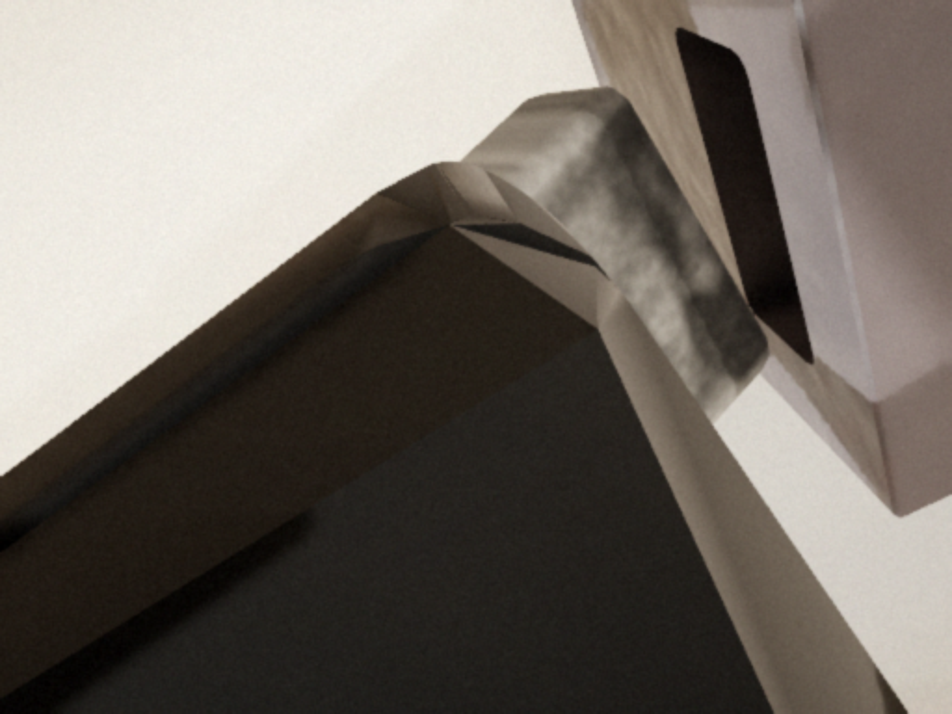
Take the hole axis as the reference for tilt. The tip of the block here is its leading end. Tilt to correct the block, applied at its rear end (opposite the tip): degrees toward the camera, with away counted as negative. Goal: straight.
-15.1°

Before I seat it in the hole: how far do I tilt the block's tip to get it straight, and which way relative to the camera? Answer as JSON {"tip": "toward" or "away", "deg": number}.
{"tip": "toward", "deg": 15.1}

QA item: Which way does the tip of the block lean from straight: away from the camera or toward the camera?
The tip leans 15.1° away from the camera.

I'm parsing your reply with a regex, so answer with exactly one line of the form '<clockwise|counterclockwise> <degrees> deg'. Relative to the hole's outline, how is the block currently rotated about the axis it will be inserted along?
counterclockwise 6.2 deg

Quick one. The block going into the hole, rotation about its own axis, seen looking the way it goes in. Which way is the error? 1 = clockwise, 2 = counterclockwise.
2

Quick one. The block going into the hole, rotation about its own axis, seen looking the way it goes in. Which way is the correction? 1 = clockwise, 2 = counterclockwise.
1

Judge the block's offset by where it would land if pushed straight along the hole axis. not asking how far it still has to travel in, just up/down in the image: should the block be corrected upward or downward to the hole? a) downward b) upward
a

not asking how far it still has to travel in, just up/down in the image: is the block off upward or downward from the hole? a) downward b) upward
b

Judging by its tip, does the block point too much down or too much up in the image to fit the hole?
up

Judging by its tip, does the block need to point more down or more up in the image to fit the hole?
down
